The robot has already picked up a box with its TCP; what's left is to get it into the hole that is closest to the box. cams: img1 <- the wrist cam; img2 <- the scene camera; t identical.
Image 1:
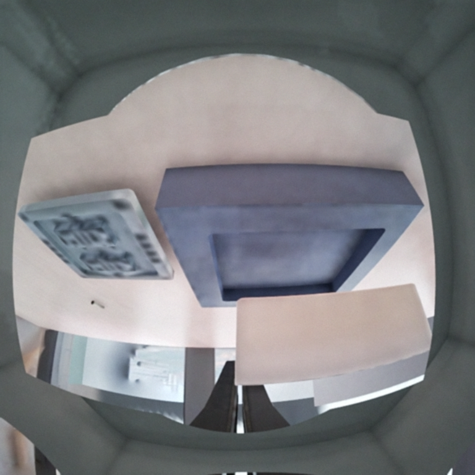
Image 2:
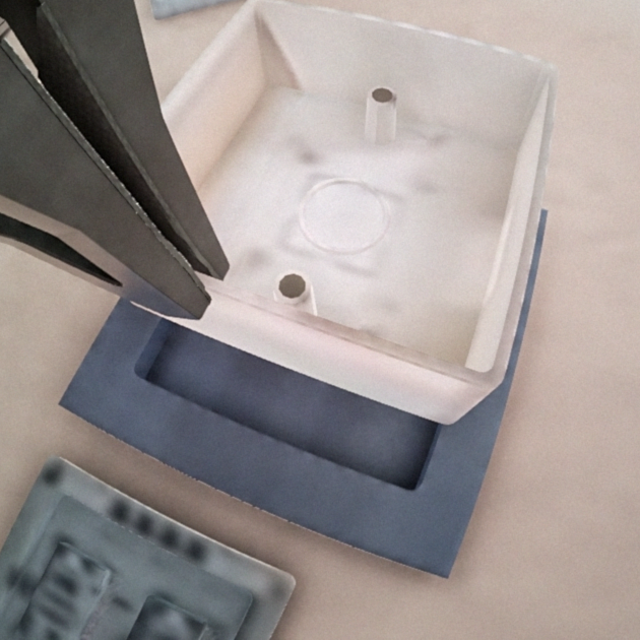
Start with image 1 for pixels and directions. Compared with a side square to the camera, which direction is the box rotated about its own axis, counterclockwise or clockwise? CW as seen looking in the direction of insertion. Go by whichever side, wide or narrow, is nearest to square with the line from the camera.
clockwise
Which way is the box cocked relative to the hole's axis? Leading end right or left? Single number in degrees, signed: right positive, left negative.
0
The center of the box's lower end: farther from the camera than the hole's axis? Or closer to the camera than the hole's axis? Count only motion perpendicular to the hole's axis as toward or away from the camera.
farther
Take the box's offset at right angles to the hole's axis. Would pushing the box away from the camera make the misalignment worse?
Yes
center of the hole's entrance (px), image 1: [290, 274]
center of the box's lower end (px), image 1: [313, 320]
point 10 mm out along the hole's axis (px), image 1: [292, 289]
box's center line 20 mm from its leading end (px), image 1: [318, 354]
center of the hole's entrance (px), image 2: [326, 299]
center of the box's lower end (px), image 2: [343, 219]
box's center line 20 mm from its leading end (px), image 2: [343, 169]
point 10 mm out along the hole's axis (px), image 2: [326, 284]
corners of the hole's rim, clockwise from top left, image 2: [257, 155], [498, 229], [418, 493], [130, 373]
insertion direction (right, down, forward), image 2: [0.07, 0.52, 0.85]
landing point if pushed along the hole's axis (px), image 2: [342, 273]
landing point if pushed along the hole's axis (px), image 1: [306, 274]
